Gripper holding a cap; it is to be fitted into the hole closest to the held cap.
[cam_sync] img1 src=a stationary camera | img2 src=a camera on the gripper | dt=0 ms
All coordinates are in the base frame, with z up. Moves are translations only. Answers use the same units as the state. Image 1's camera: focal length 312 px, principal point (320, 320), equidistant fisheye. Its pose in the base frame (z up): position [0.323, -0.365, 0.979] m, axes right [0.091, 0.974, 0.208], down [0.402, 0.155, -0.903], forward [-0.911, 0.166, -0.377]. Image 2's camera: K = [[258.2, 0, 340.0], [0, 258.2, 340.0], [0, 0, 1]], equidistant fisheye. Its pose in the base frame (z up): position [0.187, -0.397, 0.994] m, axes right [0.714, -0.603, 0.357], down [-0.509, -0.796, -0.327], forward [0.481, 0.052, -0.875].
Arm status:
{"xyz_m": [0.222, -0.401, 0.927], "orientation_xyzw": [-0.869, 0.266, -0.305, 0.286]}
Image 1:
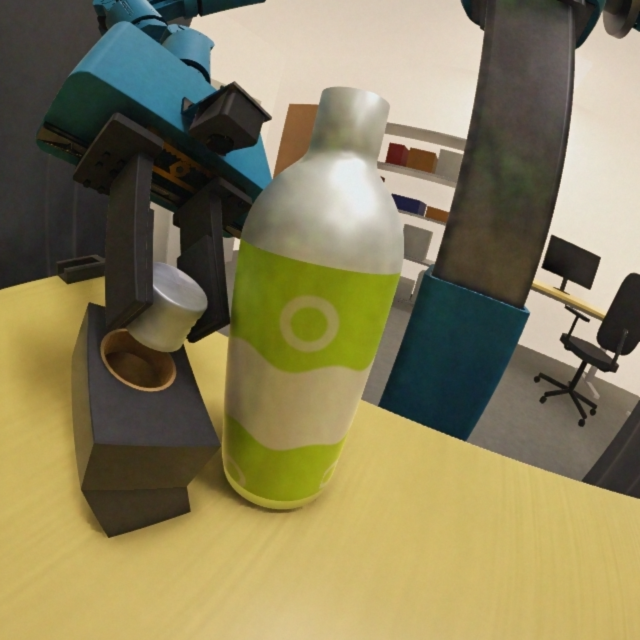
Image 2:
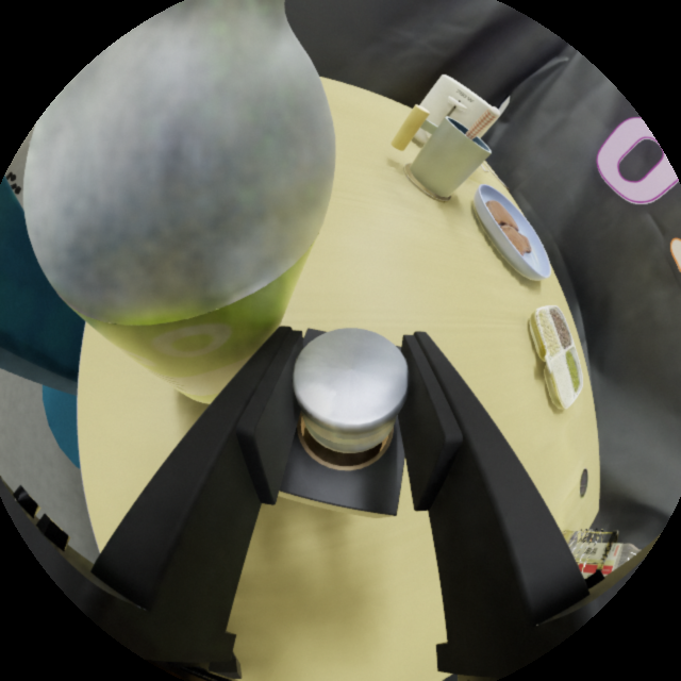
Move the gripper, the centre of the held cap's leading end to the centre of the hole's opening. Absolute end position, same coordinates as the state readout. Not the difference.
[0.223, -0.407, 0.912]
